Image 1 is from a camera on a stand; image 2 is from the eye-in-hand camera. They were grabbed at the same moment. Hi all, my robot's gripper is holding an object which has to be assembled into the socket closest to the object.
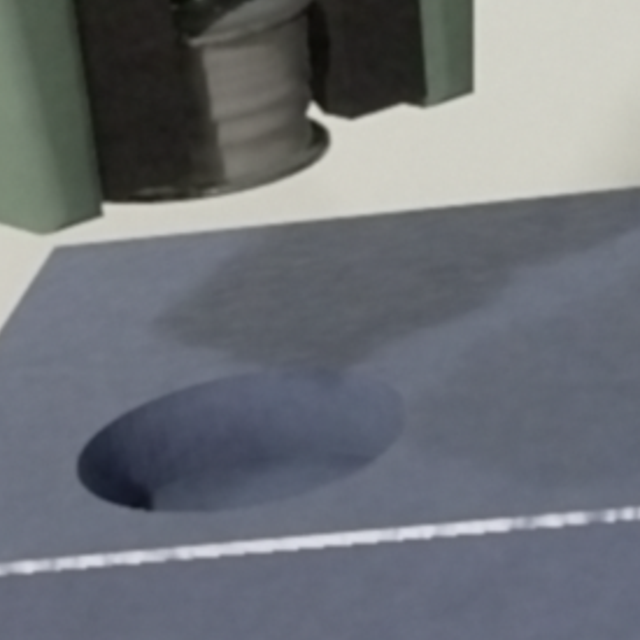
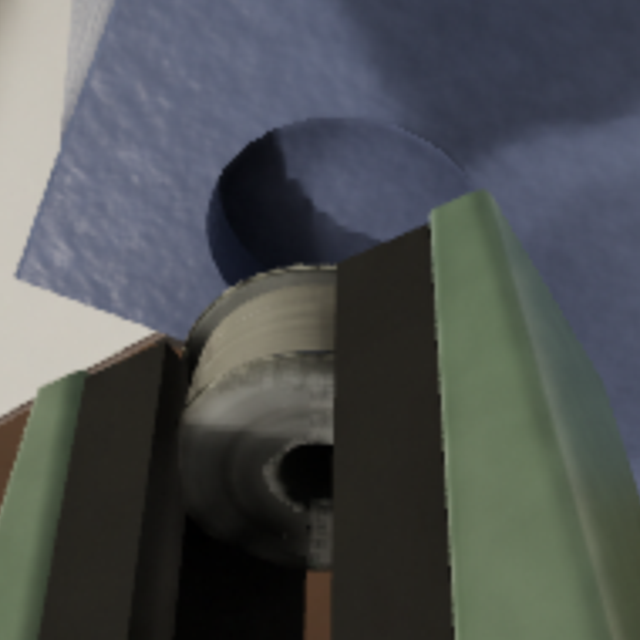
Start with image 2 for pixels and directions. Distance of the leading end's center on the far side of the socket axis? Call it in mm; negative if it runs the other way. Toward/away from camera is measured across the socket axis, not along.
-1.8

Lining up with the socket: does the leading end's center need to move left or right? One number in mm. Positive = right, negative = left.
0.4

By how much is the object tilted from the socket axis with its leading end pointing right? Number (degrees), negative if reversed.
-4

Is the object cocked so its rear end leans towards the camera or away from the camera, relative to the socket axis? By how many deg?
1° towards
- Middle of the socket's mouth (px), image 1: (242, 437)
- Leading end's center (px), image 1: (178, 165)
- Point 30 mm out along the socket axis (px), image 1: (156, 36)
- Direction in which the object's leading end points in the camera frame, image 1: [0.05, 0.86, 0.51]
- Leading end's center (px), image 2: (321, 370)
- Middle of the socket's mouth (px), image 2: (346, 237)
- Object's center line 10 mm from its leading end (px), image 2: (318, 458)
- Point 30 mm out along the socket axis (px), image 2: (310, 472)
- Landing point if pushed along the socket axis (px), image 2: (344, 220)
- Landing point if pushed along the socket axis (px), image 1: (235, 429)

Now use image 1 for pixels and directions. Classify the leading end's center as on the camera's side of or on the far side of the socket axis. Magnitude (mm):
1.8 mm to the far side
